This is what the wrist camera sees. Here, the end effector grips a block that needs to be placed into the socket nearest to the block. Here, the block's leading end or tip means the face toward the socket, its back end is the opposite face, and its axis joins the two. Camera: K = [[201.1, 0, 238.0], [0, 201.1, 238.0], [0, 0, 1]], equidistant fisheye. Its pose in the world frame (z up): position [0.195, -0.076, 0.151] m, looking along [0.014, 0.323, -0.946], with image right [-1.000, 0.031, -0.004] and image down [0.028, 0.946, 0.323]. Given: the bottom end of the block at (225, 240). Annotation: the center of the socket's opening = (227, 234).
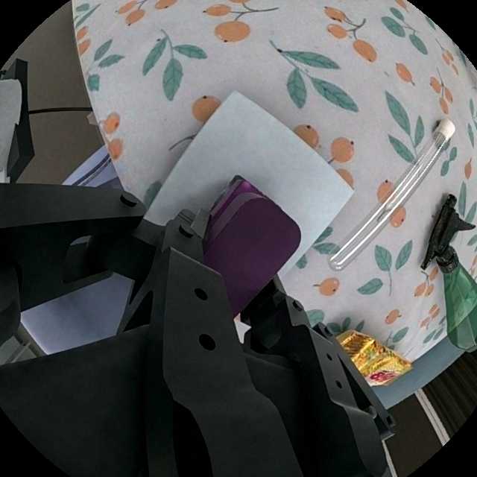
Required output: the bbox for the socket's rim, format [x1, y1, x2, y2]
[176, 173, 283, 286]

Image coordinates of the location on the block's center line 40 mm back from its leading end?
(233, 273)

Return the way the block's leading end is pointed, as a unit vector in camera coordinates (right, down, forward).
[-0.13, -0.31, 0.94]

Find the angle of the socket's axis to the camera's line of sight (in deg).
18.1°

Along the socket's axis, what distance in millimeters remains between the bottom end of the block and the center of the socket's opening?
9 mm

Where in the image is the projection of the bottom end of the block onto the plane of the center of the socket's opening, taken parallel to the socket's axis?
(226, 235)

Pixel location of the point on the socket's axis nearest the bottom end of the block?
(226, 239)

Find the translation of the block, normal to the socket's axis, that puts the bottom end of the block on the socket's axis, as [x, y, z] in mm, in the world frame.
[-0.2, -0.5, 0.0]

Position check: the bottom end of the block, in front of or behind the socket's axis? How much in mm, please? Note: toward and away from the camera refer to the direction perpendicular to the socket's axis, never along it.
behind, 1 mm

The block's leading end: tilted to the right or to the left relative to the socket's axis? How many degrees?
left, 7.5°

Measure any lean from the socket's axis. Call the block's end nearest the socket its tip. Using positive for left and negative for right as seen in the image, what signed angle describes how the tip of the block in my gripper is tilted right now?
7.5°

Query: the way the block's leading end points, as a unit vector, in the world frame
[0.14, 0.01, -0.99]

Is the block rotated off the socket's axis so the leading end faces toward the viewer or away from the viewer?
away

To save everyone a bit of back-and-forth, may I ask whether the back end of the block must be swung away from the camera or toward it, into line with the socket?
Away

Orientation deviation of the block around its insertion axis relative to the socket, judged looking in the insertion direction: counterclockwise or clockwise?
clockwise

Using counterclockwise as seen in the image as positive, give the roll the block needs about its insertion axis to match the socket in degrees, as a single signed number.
1.8

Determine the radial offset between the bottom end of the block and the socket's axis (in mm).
1 mm
